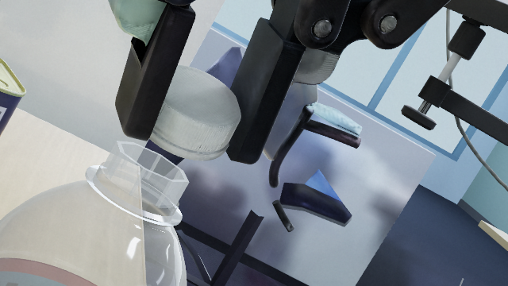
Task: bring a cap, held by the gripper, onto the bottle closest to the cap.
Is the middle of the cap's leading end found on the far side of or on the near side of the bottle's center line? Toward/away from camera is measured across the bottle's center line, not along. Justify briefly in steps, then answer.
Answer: Leading end at x=181, y=126, bottle at x=152, y=161
Gap along the axis ≈ 12.2 mm
Pushed straight on, it lands at x=161, y=162
Its miss has a component of 3.0 px to the far side
Scale that way ≈ 0.86 px/mm
Offset = 3.0 / 0.86 = 3.5 mm
=> Far side
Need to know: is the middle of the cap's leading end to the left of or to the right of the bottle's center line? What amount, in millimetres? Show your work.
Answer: Leading end at x=181, y=126, bottle at x=152, y=161
Gap along the axis ≈ 12.2 mm
Pushed straight on, it lands at x=161, y=162
Its miss has a component of 8.1 px right
Scale that way ≈ 3.49 px/mm
Offset = 8.1 / 3.49 = 2.3 mm
=> 2.3 mm right
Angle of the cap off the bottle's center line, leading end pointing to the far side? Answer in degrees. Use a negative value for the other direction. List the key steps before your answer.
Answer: If it were straight, the cap would be seen about 79° from end-on
It's seen about 57° from end-on
Its top leans 79 - 57 = 22° to the near side, so its leading end points to the far side
=> 22
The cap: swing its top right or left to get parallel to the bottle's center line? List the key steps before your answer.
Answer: Leading end at x=181, y=126
10 mm back along its center line: x=195, y=100
If it were straight, that would be at x=198, y=96
The difference has a component of 1.1 px left
At about 3.55 px/mm, that's 1.1 / 3.55 = 0.3 mm
Its top leans asin(0.3 / 10) = 2° that way, so its leading end points right
=> Right
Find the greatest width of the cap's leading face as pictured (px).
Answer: 101
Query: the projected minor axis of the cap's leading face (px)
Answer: 55
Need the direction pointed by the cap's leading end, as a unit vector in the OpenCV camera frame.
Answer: [-0.43, 0.73, 0.52]
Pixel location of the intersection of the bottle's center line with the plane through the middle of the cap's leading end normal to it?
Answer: x=173, y=124
